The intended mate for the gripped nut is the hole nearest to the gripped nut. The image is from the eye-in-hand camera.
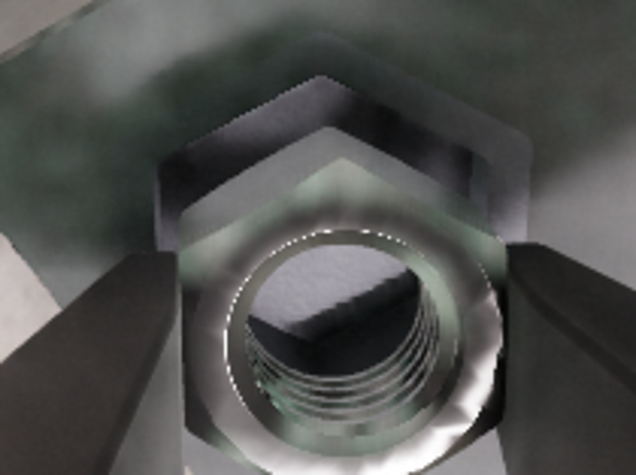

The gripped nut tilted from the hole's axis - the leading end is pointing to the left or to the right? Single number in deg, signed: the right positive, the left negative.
-3
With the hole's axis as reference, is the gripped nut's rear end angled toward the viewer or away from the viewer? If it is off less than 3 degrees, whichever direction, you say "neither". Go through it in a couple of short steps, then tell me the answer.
Leading end at [328, 285]
10 mm back along its center line: [341, 331]
If it were straight, that would be at [338, 363]
The difference has a component of 28.4 px toward the viewer
At about 10.98 px/mm, that's 28.4 / 10.98 = 2.6 mm
Its rear end leans asin(2.6 / 10) = 15° that way, so its leading end points away from the viewer
So: Toward
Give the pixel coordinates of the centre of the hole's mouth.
[320, 244]
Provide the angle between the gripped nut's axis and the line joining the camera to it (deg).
20 degrees
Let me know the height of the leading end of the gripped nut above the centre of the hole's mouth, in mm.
5.7 mm
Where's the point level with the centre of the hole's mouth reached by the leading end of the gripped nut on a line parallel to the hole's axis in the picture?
[323, 246]
